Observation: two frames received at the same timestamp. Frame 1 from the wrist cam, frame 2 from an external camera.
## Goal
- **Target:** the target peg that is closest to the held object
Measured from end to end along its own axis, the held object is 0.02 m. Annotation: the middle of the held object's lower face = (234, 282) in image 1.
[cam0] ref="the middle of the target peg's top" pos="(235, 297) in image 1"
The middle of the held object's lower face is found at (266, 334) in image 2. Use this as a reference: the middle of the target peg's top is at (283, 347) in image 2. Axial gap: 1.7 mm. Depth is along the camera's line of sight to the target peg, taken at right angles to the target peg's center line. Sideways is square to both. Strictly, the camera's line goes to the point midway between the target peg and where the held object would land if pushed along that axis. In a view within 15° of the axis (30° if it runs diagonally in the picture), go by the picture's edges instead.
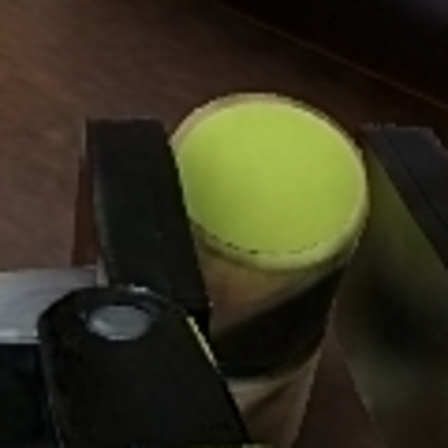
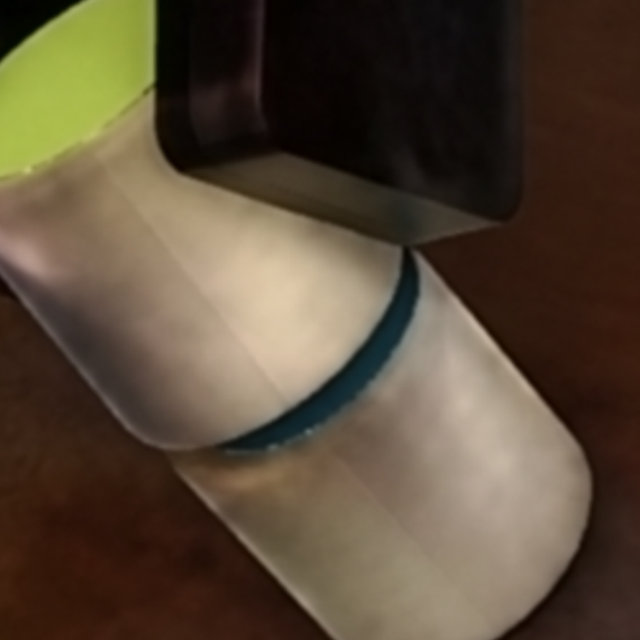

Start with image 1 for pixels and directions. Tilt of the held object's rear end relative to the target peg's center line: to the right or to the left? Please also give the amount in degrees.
right, 3°
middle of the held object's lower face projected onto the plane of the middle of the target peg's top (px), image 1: (232, 293)
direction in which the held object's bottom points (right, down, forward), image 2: [0.55, 0.70, 0.44]
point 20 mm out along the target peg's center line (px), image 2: (74, 112)
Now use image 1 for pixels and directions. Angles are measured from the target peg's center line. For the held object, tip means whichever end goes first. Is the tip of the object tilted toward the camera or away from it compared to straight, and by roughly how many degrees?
Away from the camera, 5°
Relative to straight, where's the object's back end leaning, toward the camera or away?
It's leaning toward the camera.
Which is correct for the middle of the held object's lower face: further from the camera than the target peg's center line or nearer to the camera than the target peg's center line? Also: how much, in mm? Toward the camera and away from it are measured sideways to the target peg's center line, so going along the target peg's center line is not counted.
further, 0.4 mm
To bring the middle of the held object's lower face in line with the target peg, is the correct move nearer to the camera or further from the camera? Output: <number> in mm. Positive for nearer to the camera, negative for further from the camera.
+0.4
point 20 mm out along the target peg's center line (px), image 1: (261, 167)
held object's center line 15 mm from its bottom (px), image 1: (260, 200)
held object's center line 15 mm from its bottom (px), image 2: (114, 139)
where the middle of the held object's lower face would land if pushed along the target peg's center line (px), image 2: (284, 354)
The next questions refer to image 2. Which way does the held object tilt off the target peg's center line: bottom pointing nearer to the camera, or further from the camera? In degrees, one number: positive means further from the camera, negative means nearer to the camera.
-6
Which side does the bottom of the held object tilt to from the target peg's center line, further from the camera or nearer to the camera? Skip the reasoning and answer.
nearer
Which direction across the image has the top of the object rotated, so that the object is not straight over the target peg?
Right
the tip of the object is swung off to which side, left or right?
left
